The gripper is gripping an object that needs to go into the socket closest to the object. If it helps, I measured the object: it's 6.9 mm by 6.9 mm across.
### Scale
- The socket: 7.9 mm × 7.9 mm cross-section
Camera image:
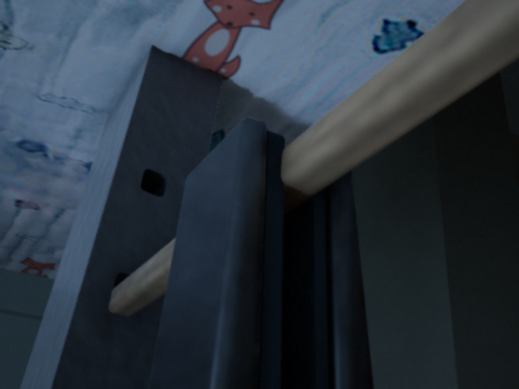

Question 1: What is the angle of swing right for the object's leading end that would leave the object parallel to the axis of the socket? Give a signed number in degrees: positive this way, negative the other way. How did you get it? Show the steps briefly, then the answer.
Leading end at (120,303)
50 mm back along its center line: (200,244)
If it were straight, that would be at (201,245)
The difference has a component of 1.8 px left
At about 4.72 px/mm, that's 1.8 / 4.72 = 0.4 mm
Its back end leans asin(0.4 / 50) = 0° that way
So: 0
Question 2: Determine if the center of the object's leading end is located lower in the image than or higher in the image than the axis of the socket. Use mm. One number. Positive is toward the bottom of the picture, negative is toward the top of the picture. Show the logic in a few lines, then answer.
Leading end at (120,303), socket at (127,288)
Gap along the axis ≈ 7.3 mm
Pushed straight in, it lands at (112,309)
Its miss has a component of 23.9 px toward the bottom of the picture
Scale that way ≈ 3.56 px/mm
Offset = 23.9 / 3.56 = 6.7 mm
So: 6.7
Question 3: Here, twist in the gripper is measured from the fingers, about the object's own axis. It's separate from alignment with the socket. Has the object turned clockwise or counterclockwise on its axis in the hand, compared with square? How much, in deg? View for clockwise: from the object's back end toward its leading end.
Clockwise, 3 degrees
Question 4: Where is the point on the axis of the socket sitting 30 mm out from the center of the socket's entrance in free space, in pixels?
(168,257)
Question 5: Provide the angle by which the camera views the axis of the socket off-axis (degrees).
23 degrees
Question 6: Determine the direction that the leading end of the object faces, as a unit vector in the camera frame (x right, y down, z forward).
[-0.50, 0.38, 0.78]
